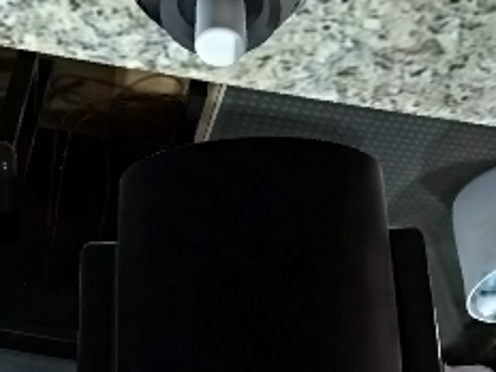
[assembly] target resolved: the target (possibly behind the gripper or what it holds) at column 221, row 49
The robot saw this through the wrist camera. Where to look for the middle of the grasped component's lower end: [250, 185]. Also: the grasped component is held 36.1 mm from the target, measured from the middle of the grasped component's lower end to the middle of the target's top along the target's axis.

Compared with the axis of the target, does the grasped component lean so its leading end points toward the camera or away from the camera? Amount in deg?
19° toward

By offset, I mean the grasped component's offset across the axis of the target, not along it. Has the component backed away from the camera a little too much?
Yes

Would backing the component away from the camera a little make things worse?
Yes
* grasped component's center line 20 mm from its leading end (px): [255, 285]
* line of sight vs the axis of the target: 41°
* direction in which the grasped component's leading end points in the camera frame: [-0.02, -0.87, 0.49]
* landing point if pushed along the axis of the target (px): [244, 61]
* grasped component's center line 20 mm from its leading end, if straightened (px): [255, 273]
